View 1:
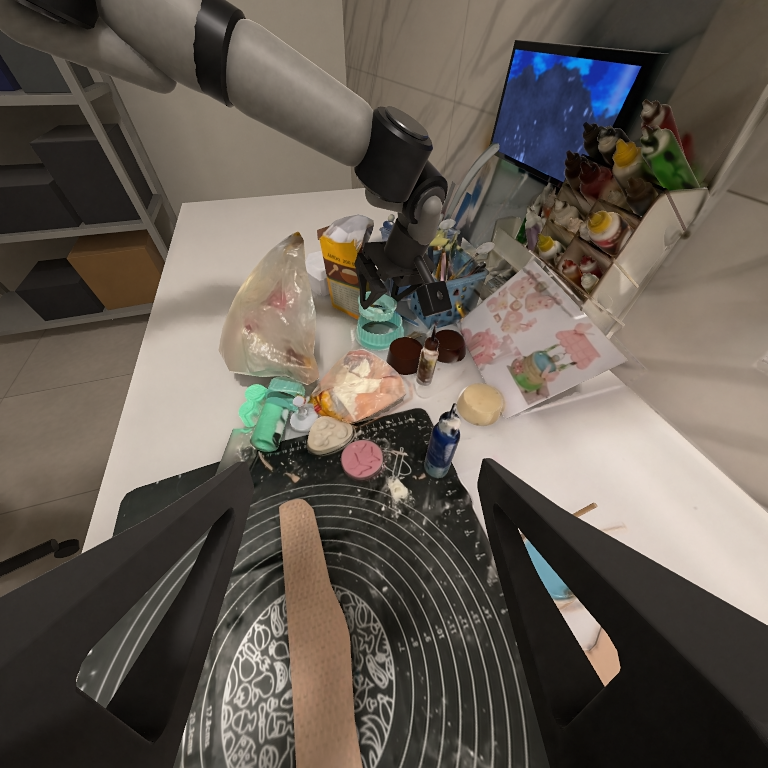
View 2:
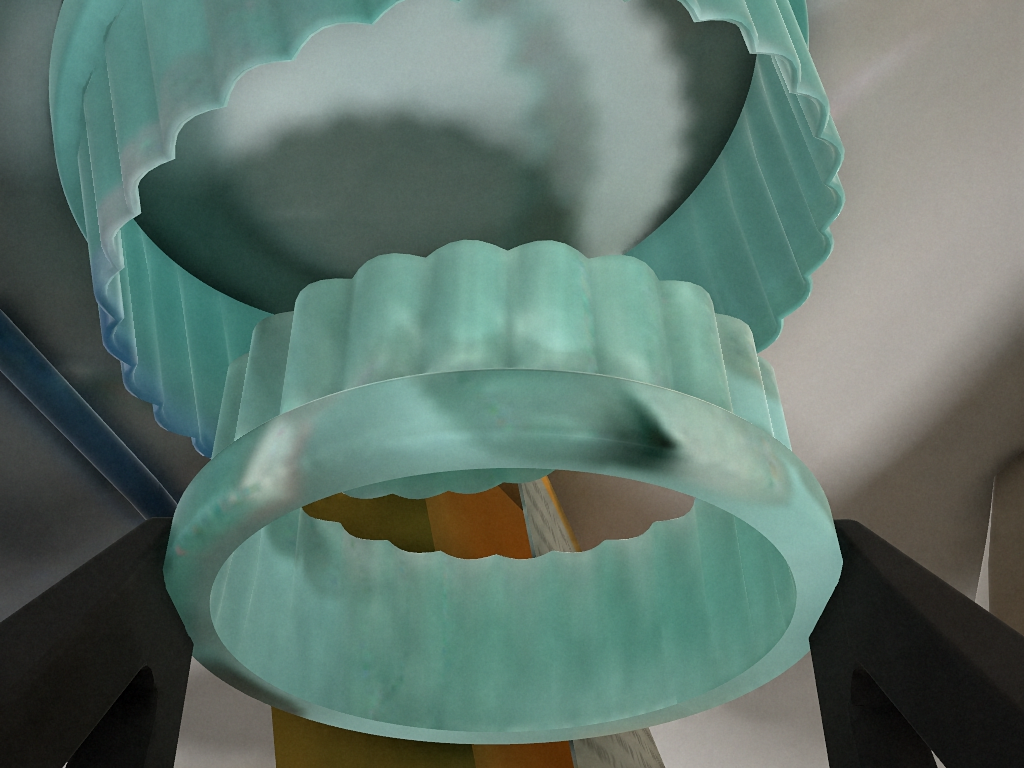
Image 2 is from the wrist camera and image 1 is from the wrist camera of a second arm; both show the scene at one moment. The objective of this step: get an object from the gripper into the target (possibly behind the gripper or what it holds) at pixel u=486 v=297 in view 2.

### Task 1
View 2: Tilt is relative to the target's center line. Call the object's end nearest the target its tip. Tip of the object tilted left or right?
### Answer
Right
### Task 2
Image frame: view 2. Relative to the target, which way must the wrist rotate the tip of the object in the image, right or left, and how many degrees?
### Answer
Left, 11 degrees
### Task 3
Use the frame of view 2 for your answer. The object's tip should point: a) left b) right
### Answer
a
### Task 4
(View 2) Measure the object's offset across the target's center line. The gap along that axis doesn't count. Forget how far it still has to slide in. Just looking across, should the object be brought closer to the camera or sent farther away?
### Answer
closer
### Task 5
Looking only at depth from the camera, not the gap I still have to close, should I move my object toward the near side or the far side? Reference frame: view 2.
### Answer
Toward the near side.
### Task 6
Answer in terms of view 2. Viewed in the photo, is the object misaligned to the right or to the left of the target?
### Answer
Left
